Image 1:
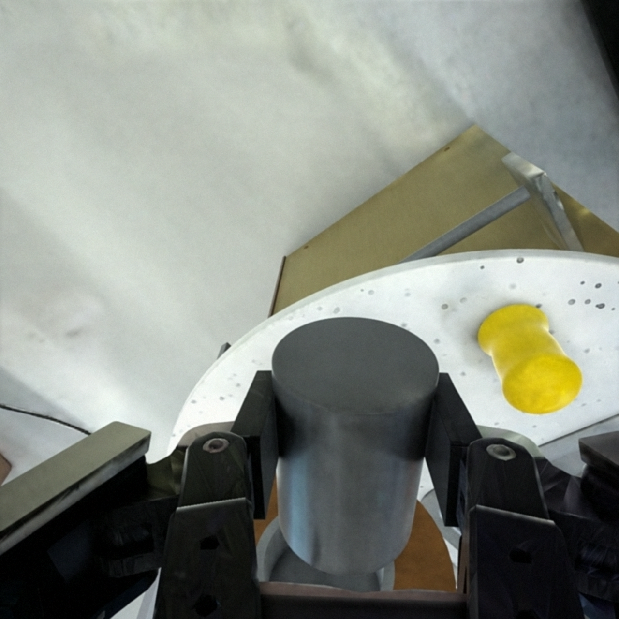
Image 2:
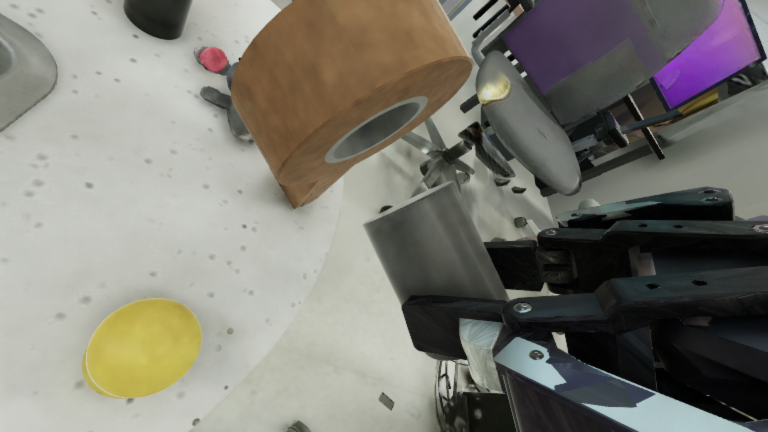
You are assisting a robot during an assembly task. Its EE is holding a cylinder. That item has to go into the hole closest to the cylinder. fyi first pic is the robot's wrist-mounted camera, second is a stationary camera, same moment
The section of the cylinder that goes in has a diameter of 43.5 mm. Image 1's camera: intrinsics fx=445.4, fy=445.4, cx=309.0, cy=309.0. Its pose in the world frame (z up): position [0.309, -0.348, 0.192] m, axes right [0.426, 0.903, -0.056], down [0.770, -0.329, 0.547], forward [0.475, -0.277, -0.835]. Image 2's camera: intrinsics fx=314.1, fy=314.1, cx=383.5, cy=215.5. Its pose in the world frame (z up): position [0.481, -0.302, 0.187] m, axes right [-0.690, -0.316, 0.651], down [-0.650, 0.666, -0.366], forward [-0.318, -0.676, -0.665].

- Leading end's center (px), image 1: [344, 511]
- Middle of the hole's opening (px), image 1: [323, 562]
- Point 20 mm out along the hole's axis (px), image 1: [322, 531]
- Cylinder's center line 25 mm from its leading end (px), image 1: [347, 456]
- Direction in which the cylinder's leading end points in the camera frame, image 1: [0.00, 0.88, 0.48]
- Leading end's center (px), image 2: [406, 202]
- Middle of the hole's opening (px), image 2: [376, 132]
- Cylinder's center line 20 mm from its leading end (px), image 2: [426, 243]
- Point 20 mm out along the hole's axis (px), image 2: [399, 171]
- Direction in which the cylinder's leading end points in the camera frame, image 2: [-0.44, -0.90, -0.06]
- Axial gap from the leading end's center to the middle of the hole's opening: 34 mm
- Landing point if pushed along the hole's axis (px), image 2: [367, 134]
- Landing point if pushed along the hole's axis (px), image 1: [342, 564]

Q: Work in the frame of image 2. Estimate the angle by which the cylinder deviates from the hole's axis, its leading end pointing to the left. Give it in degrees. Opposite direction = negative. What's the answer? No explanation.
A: -5

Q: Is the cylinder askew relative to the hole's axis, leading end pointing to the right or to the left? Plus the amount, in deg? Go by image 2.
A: Right, 5 deg

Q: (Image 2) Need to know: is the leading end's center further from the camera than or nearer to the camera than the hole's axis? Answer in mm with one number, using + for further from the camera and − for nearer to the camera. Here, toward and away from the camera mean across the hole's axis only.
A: -6

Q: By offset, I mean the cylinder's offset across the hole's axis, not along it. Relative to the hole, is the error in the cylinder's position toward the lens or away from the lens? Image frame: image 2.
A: Toward the lens

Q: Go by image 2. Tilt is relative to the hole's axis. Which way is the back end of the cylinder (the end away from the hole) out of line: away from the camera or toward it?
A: Away from the camera

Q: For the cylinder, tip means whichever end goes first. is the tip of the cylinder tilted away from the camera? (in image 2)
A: no

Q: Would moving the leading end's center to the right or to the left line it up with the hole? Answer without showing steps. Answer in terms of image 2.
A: Right

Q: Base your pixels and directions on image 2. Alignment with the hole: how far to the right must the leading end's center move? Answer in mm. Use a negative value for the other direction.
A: 4

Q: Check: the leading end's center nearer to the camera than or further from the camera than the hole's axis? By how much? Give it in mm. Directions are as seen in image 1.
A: Nearer, 1 mm

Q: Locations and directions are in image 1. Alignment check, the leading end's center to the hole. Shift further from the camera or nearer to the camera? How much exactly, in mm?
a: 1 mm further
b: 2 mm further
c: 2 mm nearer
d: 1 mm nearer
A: a

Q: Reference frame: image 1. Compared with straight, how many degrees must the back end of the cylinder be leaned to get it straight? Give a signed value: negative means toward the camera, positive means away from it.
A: -5°

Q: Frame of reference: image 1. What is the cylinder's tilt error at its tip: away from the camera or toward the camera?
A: The tip is off by 5° toward the camera.

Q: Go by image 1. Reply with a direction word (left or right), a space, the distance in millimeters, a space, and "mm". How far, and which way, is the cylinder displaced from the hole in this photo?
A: right 7 mm

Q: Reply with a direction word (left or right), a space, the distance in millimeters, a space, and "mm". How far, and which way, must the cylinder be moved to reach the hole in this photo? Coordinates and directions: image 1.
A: left 7 mm
